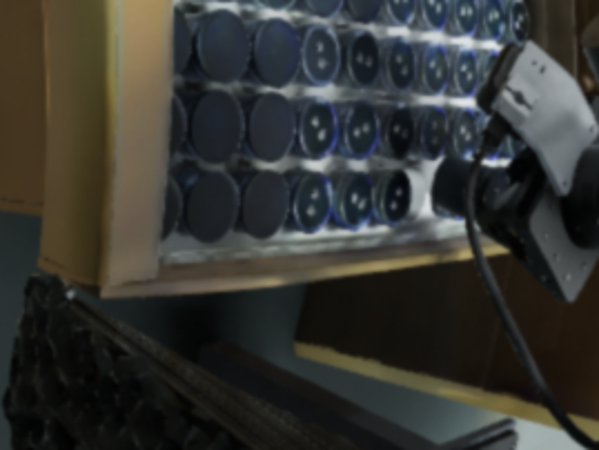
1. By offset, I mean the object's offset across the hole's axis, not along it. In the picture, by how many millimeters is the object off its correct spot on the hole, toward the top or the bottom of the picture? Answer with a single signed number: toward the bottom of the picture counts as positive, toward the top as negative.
-11 mm

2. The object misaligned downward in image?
No

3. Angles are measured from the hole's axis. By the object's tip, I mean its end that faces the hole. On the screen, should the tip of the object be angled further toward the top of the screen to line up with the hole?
No

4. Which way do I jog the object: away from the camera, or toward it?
toward
